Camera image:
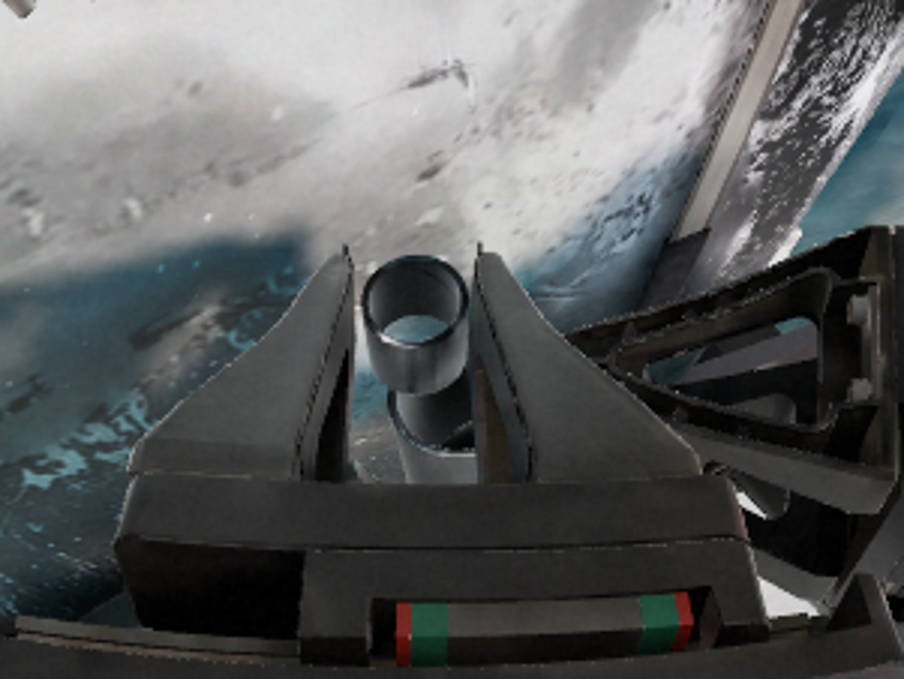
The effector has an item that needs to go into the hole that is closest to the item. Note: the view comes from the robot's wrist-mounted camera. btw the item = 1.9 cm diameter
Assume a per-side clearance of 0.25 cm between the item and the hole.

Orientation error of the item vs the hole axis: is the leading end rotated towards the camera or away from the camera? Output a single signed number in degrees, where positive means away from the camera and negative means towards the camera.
8
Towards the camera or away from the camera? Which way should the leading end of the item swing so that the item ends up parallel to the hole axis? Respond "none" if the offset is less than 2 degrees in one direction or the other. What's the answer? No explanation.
Towards
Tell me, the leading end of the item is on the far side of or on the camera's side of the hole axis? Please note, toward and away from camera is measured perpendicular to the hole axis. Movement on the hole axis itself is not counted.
Far side
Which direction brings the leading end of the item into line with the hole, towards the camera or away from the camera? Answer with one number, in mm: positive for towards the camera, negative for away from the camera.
10
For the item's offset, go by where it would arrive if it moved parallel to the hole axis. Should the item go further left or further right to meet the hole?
right
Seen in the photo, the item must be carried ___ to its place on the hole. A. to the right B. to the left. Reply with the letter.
A
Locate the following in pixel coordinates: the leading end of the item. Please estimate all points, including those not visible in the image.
(417, 353)
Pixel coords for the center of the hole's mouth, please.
(459, 393)
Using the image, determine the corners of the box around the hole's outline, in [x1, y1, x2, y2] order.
[396, 341, 523, 448]
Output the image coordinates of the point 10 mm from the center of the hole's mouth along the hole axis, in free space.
(456, 367)
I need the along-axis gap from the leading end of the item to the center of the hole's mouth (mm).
2 mm
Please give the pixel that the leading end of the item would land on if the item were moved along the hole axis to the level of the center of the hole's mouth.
(418, 357)
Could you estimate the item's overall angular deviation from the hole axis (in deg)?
9 degrees
